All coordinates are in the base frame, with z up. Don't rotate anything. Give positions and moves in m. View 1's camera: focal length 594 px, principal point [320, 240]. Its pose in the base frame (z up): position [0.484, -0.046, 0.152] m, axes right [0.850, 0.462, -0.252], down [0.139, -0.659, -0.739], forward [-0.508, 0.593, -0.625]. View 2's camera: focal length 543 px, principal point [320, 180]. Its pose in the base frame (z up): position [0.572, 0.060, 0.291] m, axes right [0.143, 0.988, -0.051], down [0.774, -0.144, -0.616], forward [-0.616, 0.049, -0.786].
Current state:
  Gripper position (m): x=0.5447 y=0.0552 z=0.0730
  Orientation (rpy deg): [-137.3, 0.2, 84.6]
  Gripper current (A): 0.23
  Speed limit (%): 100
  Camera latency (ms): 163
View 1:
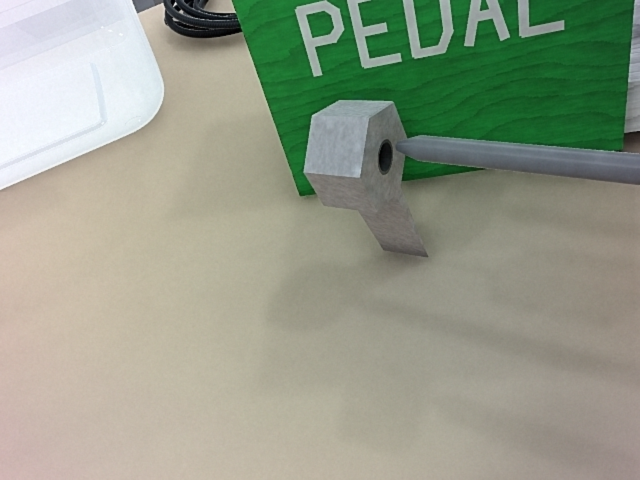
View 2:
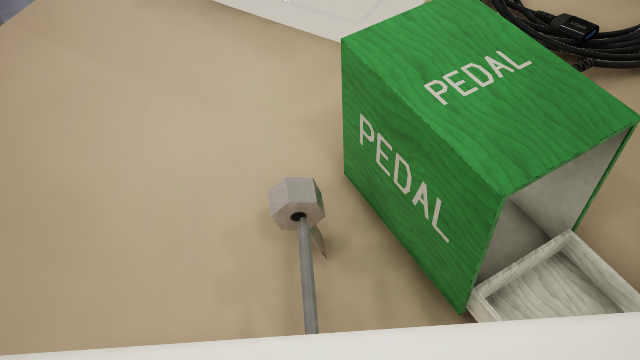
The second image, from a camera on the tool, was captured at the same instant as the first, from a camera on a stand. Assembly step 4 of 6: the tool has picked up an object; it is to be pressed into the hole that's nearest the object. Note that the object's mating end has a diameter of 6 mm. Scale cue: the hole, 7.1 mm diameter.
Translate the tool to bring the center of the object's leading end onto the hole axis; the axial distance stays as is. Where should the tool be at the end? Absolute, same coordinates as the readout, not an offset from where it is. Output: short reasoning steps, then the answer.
Now at x=0.5447 y=0.0552 z=0.0730
Move by x=0.0000 y=-0.0019 z=-0.0022
x: 0.5447 + 0.0000 = 0.5447
y: 0.0552 - 0.0019 = 0.0533
z: 0.0730 - 0.0022 = 0.0708
Answer: x=0.5447 y=0.0533 z=0.0708
